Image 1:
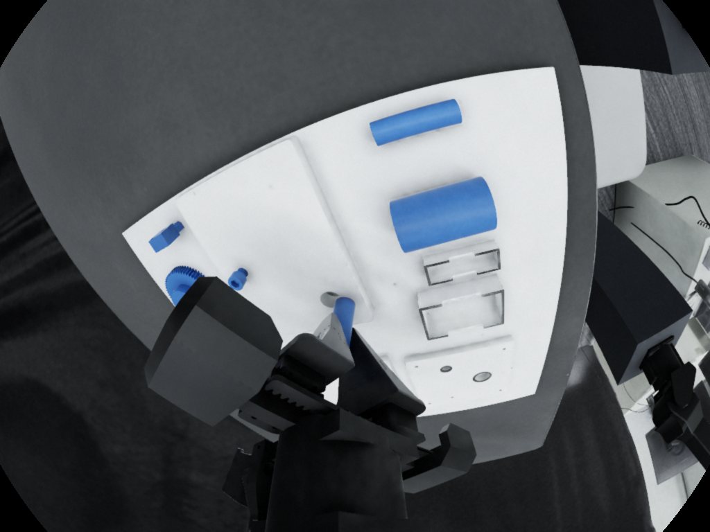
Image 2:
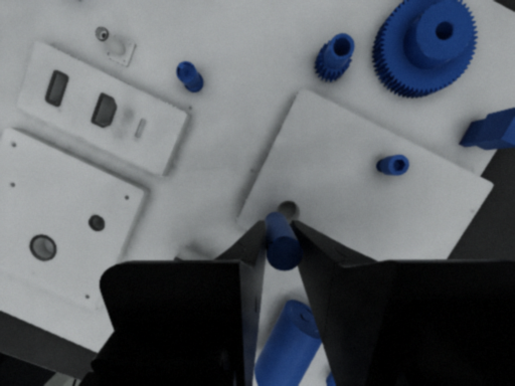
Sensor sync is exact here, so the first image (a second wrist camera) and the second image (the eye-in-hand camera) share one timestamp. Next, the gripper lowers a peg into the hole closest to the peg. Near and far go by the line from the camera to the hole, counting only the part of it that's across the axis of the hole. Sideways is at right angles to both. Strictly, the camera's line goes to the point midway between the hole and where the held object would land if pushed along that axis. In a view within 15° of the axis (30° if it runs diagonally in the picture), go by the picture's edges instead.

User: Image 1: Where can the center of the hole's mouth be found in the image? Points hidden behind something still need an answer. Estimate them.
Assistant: (330, 300)

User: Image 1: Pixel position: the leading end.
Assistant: (345, 304)

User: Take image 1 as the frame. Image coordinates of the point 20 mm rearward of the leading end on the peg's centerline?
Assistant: (341, 323)

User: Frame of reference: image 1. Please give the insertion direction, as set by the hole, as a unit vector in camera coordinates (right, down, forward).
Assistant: [0.10, -0.59, 0.80]

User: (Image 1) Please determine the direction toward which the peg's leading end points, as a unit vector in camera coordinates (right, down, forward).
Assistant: [0.11, -0.58, 0.81]

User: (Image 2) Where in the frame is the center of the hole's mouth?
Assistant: (288, 212)

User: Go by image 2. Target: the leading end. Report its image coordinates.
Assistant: (275, 222)

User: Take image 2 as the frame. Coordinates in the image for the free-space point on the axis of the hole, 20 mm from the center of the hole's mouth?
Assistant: (292, 219)

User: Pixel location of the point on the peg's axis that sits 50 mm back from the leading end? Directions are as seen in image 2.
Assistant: (286, 254)

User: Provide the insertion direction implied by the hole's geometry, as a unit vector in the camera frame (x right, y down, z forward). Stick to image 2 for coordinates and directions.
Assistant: [0.02, -0.11, 0.99]

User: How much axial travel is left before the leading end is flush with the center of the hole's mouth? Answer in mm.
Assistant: 1.9 mm

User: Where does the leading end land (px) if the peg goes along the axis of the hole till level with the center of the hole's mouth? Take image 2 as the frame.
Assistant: (275, 221)

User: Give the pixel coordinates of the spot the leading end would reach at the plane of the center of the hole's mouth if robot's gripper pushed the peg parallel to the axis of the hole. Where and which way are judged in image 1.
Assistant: (345, 302)

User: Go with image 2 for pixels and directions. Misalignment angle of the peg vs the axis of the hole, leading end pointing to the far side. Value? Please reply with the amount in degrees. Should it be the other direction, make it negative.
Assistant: -1

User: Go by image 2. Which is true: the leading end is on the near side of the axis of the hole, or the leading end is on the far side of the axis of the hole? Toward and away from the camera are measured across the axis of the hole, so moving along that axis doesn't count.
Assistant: far side

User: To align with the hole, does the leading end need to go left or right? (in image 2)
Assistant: right

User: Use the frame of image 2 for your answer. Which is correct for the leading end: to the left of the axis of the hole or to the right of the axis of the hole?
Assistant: left
